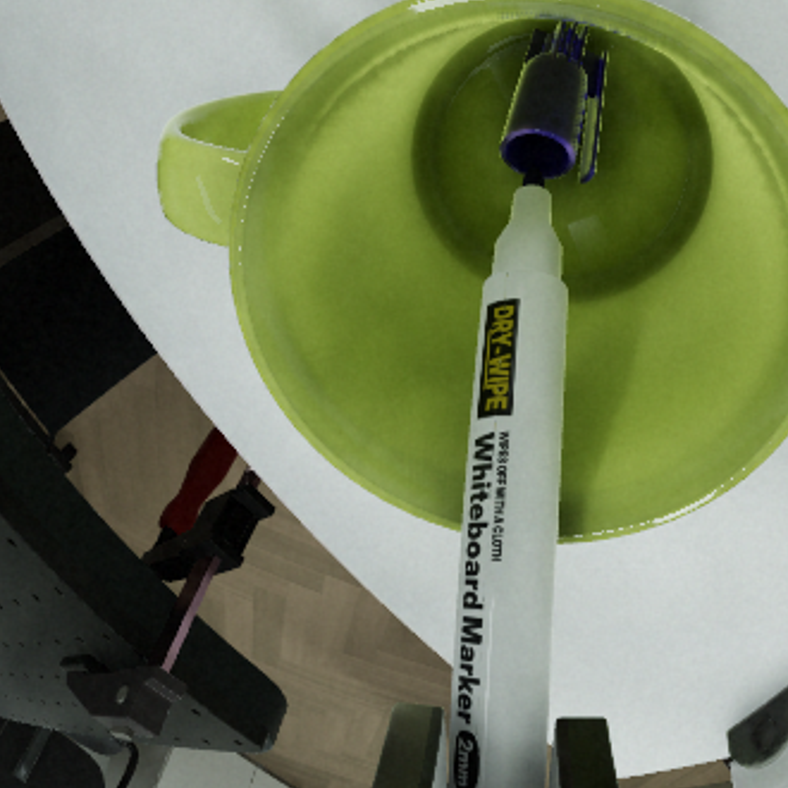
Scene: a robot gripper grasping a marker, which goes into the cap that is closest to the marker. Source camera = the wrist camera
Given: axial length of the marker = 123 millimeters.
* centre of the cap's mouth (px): (537, 156)
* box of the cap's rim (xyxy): [504, 133, 569, 176]
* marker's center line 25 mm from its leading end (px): (526, 273)
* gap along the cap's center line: 1.6 mm
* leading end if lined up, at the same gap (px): (535, 161)
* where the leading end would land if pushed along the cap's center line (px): (536, 161)

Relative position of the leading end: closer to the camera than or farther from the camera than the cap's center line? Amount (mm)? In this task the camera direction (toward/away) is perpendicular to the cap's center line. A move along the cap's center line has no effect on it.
1.7 mm farther

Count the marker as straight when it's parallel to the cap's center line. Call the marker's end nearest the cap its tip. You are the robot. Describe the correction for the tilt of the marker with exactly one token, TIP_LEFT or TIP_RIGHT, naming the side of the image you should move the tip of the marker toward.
TIP_RIGHT

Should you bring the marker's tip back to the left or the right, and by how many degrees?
The right, 6°
